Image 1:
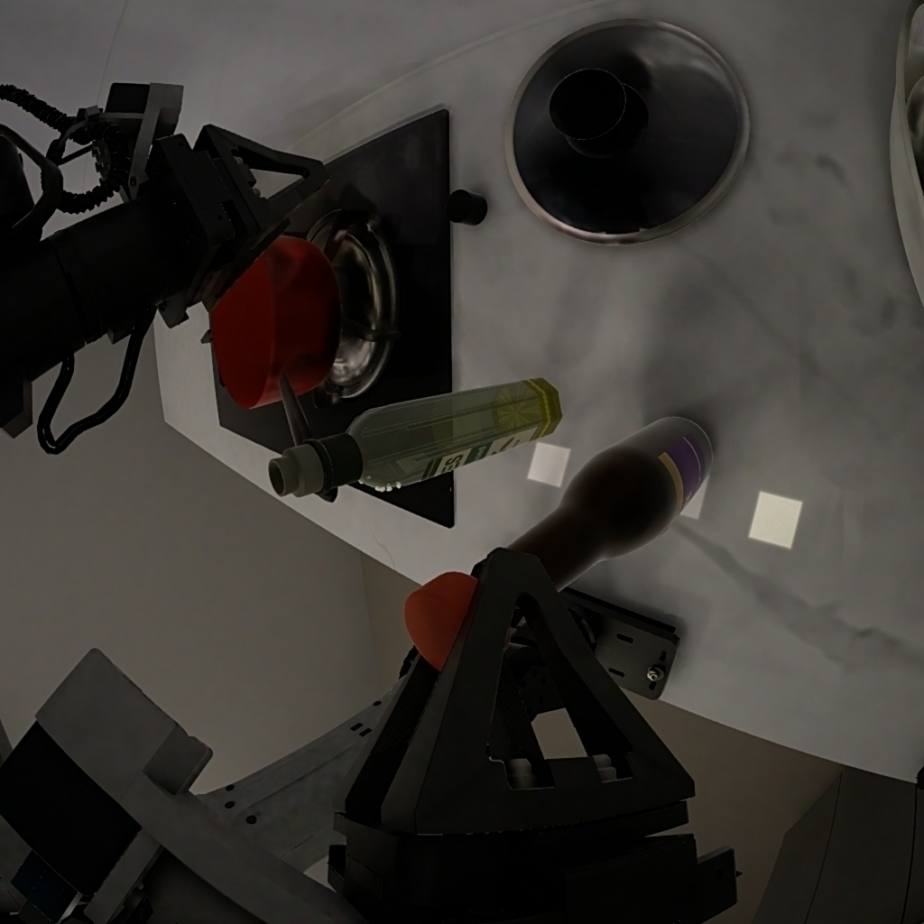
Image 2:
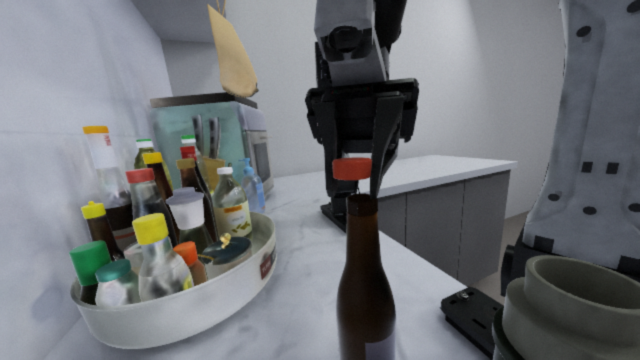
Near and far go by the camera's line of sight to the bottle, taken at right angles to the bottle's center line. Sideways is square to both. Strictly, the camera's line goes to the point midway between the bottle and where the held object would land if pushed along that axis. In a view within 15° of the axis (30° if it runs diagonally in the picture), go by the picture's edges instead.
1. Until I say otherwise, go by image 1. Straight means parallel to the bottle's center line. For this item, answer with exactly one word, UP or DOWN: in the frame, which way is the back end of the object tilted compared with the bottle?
DOWN

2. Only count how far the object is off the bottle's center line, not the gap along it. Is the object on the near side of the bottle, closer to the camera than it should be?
Yes

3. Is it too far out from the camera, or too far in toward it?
Too far in toward the camera, 7 mm.

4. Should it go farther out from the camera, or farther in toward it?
Farther out from the camera, 7 mm.
